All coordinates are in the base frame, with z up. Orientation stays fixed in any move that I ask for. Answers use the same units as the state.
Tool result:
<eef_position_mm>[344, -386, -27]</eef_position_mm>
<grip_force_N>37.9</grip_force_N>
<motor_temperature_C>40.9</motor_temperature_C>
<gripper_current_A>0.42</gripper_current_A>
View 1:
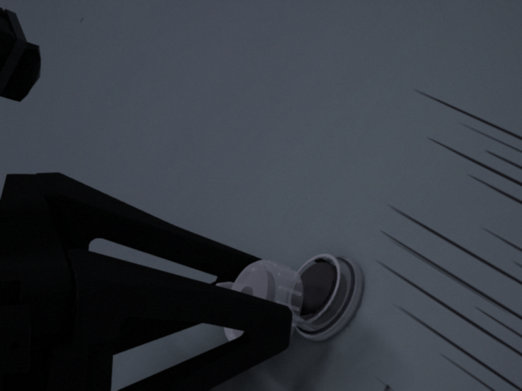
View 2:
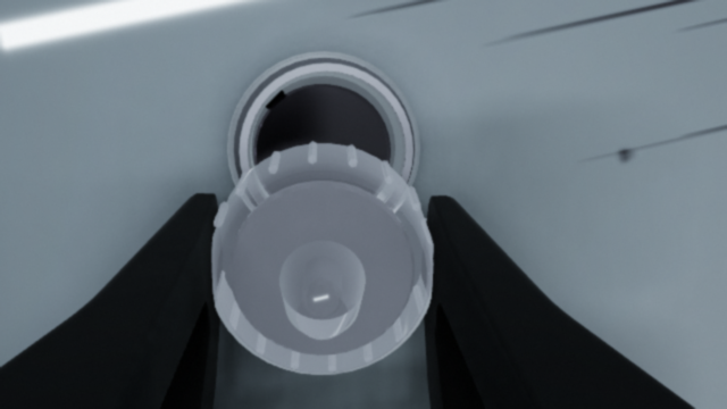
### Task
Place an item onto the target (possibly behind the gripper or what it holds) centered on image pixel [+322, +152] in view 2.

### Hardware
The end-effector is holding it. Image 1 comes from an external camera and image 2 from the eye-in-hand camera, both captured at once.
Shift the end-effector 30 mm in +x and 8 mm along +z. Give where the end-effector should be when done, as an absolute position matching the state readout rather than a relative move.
[374, -386, -19]
